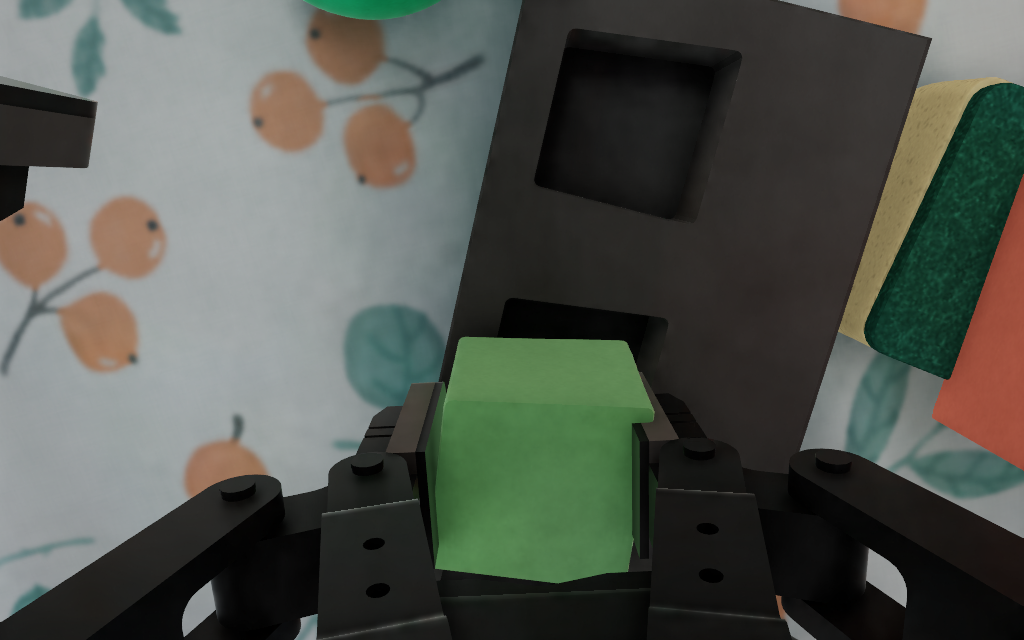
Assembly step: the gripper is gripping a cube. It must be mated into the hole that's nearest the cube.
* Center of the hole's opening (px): [570, 379]
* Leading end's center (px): [534, 409]
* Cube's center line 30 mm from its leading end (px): [540, 469]
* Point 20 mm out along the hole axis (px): [576, 404]
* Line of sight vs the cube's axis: 22 deg

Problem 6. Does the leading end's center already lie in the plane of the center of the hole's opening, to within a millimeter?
No
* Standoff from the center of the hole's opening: 8 mm
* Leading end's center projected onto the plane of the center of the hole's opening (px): [533, 399]
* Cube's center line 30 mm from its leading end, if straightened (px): [537, 457]

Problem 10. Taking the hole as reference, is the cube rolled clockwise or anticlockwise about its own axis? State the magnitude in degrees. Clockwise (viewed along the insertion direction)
Anticlockwise, 6 deg

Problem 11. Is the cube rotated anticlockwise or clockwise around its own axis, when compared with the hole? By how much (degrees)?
Anticlockwise, 6 deg

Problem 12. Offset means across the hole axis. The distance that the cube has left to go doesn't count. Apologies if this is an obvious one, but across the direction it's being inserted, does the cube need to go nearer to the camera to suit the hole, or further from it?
nearer

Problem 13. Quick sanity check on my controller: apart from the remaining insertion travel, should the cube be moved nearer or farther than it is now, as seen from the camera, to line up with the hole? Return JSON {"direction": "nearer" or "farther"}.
{"direction": "nearer"}

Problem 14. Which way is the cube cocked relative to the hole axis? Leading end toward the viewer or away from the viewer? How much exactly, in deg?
Toward, 5 deg

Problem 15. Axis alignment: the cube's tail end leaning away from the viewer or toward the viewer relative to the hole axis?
Away
